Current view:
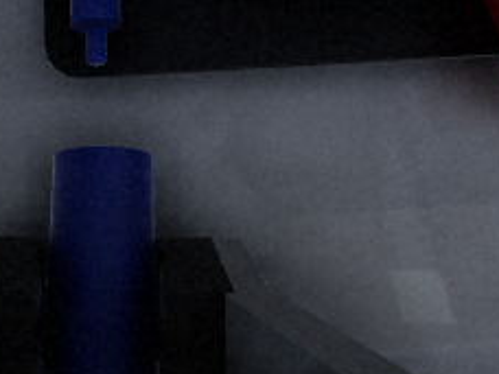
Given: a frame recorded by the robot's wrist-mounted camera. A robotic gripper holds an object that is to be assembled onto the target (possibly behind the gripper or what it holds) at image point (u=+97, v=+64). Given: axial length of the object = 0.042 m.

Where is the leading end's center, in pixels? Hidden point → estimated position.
(103, 157)
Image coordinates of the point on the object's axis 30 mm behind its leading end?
(100, 359)
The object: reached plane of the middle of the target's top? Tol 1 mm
No
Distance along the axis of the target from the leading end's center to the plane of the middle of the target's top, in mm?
18.1 mm
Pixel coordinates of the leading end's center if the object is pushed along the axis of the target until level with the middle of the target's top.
(98, 64)
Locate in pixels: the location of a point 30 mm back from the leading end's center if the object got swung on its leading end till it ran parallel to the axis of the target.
(112, 353)
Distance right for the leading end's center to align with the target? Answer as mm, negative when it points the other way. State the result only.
-0.3
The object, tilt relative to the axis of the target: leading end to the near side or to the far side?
Far side
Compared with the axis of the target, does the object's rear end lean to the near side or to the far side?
Near side
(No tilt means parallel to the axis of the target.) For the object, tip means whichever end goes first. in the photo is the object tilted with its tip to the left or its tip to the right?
right
